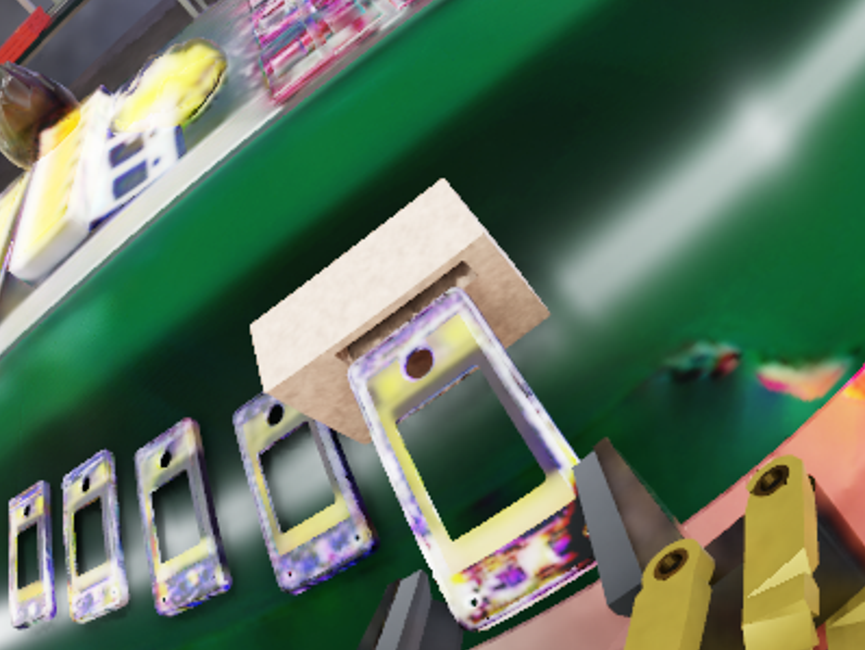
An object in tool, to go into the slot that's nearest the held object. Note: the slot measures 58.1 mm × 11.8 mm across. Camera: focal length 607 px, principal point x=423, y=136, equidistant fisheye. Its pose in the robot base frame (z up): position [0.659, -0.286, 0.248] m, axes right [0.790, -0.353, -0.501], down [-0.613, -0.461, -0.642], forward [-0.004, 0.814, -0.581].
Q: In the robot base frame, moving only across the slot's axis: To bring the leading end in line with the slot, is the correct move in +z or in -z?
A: +z
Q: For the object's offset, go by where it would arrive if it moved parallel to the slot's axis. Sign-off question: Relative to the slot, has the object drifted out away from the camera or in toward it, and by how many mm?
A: Out away from the camera, 2.8 mm
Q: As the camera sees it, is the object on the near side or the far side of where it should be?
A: the far side
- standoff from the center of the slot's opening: 2.9 mm
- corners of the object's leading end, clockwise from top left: x=346, y=366, x=454, y=283, x=462, y=291, x=356, y=372
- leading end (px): x=403, y=330
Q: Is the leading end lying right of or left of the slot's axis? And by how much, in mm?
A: left, 2.8 mm
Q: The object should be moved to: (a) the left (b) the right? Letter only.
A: b
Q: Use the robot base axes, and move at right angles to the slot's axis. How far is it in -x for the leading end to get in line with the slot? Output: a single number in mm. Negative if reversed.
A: -3.5
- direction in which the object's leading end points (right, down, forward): [-0.37, -0.48, 0.80]
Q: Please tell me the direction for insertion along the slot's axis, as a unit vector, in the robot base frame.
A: [0.00, 1.00, 0.00]
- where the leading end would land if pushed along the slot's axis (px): x=401, y=324
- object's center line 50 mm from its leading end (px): x=462, y=441
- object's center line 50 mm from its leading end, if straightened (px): x=459, y=441
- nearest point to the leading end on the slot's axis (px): x=408, y=322
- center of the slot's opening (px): x=406, y=316
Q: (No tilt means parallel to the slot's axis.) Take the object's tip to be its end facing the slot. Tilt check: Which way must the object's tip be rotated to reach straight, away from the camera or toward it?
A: The tip must be rotated 1.6° away from the camera.
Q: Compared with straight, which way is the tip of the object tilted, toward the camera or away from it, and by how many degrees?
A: Toward the camera, 1.6°
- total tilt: 1.8 degrees
